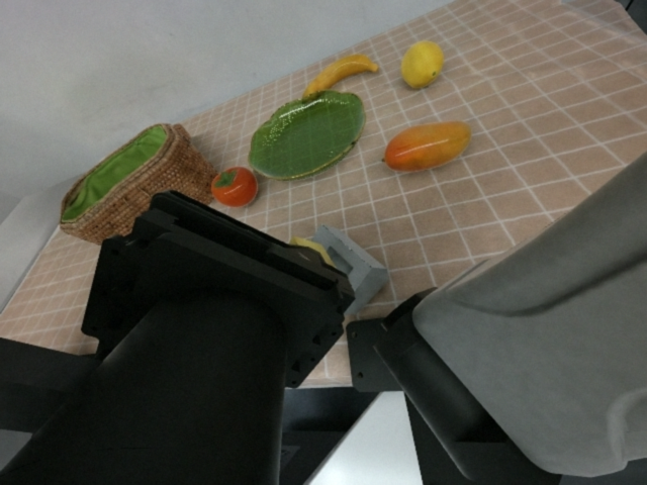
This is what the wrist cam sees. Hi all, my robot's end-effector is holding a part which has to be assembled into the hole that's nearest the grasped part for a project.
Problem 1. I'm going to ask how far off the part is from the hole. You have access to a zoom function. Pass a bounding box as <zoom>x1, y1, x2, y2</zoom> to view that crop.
<zoom>280, 220, 400, 340</zoom>
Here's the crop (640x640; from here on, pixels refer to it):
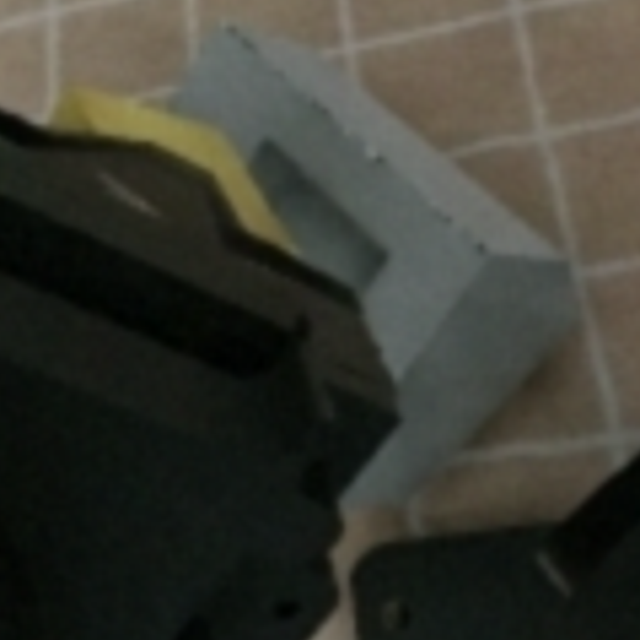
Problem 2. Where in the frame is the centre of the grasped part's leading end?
[205, 261]
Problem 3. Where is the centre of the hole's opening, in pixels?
[275, 269]
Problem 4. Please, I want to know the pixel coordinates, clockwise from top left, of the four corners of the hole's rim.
[266, 134], [394, 255], [285, 411], [172, 281]
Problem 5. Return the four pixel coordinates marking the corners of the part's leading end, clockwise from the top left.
[220, 128], [304, 252], [187, 405], [122, 269]
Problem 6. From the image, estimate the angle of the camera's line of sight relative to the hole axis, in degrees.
36°
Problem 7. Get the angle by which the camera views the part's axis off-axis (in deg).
51°
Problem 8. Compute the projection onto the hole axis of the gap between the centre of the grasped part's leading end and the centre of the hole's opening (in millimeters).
30.5 mm
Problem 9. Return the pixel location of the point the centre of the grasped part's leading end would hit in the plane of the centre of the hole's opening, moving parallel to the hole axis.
[301, 267]
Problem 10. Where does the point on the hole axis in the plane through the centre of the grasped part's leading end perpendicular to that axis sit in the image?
[178, 264]
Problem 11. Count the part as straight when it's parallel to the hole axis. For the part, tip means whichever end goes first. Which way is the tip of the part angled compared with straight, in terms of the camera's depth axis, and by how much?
Toward the camera, 11°
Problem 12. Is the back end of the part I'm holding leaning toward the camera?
No.
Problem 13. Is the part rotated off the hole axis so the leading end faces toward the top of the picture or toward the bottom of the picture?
Down
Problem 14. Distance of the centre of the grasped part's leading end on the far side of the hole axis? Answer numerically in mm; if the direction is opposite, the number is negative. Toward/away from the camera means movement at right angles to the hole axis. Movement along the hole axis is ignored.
-6.3
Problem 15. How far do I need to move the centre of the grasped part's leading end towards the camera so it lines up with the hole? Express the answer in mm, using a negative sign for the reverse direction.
-6.3
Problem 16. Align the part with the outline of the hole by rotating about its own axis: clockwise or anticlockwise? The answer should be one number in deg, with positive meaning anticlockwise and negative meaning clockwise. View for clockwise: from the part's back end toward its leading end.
3
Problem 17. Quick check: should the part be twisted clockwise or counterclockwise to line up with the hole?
counterclockwise
